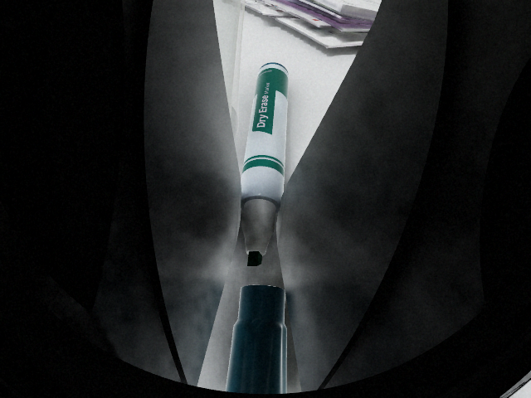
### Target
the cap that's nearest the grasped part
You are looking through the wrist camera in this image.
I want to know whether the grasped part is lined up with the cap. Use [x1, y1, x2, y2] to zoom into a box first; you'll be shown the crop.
[180, 180, 340, 340]
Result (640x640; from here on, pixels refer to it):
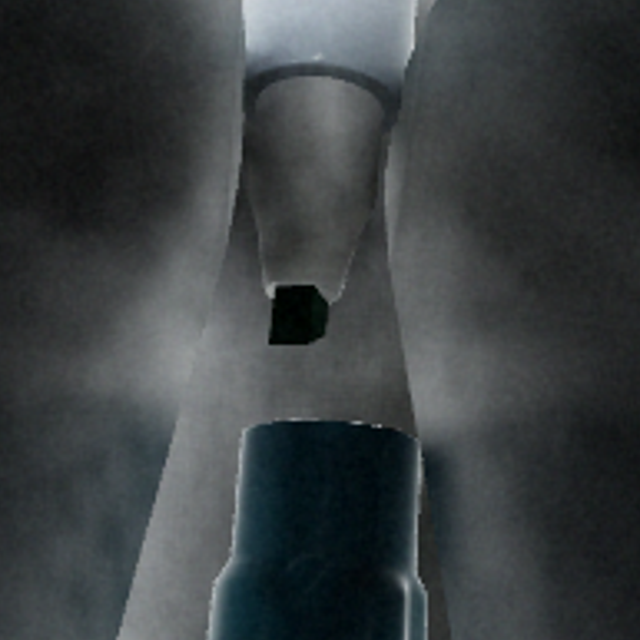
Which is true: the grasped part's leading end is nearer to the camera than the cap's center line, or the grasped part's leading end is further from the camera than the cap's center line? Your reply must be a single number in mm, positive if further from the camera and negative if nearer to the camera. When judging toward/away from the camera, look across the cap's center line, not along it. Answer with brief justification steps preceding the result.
Leading end at (294, 350), cap at (331, 438)
Gap along the axis ≈ 7.2 mm
Pushed straight in, it lands at (287, 436)
Its miss has a component of 0.7 px further from the camera
Scale that way ≈ 2.55 px/mm
Offset = 0.7 / 2.55 = 0.3 mm
Answer: 0.3
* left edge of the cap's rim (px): (252, 432)
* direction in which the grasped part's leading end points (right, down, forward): [-0.07, 0.84, -0.54]
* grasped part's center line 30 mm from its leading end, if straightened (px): (319, 44)
